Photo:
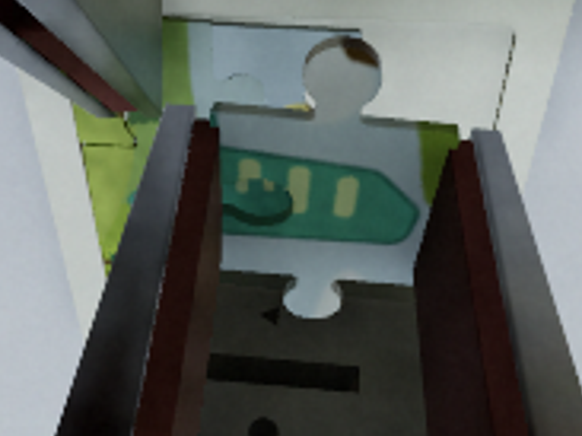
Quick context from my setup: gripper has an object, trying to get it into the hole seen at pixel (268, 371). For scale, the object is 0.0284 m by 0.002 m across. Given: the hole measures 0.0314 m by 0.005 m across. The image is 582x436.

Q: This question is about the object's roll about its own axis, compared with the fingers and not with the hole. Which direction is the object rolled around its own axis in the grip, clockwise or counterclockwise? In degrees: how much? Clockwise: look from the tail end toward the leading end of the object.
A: Clockwise, 1°
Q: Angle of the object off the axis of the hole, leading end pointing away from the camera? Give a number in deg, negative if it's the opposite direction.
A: -5
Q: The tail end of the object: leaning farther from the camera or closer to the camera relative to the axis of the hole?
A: Farther
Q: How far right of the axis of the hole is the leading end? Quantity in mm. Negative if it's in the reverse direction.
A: 4.6
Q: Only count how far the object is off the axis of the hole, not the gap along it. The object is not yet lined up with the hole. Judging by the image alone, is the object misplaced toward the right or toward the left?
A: Toward the right
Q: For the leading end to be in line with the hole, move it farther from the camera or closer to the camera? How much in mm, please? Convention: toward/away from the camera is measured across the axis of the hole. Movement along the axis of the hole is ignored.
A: Closer, 2.5 mm
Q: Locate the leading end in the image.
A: (310, 313)
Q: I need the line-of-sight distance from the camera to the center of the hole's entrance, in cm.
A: 13.2 cm
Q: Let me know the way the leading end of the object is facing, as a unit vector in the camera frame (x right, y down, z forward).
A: [-0.09, 0.63, 0.77]
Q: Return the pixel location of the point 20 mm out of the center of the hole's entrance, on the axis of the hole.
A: (278, 315)
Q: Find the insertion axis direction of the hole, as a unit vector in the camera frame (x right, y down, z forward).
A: [-0.13, 0.54, 0.83]
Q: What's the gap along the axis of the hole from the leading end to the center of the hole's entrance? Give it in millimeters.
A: 18.3 mm
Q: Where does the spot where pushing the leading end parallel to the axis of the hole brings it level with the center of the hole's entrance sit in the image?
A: (297, 364)
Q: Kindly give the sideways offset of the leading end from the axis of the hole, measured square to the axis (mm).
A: 5.2 mm
